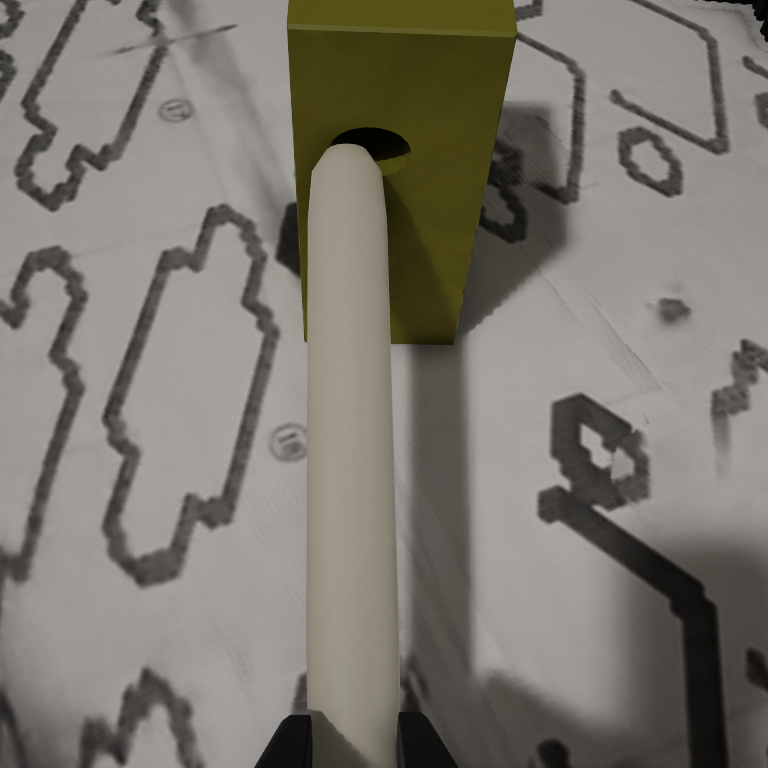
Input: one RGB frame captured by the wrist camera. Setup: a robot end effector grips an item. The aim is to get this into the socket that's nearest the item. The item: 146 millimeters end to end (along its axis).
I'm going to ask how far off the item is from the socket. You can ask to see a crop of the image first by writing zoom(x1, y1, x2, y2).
zoom(130, 30, 520, 420)
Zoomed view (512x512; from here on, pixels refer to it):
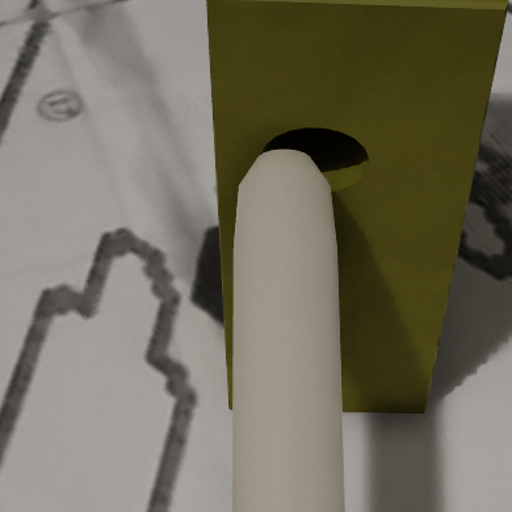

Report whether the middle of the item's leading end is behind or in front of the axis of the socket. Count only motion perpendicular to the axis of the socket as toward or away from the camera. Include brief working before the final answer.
Leading end at (284, 162), socket at (314, 161)
Gap along the axis ≈ 2.0 mm
Pushed straight in, it lands at (284, 150)
Its miss has a component of 10.1 px toward the viewer
Scale that way ≈ 6.07 px/mm
Offset = 10.1 / 6.07 = 1.7 mm
Answer: in front

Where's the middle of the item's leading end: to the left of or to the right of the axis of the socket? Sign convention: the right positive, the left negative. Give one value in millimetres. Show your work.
Leading end at (284, 162), socket at (314, 161)
Gap along the axis ≈ 2.0 mm
Pushed straight in, it lands at (284, 150)
Its miss has a component of 30.3 px to the left
Scale that way ≈ 8.04 px/mm
Offset = 30.3 / 8.04 = 3.8 mm
Answer: -3.8

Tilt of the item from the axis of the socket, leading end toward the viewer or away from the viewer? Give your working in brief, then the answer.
If it were straight, the item would be seen about 43° from end-on
It's seen about 53° from end-on
Its rear end leans 53 - 43 = 10° away from the viewer, so its leading end points toward the viewer
Answer: toward
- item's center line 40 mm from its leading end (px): (288, 462)
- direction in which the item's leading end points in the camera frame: [-0.03, -0.92, 0.38]
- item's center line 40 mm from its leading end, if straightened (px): (278, 434)
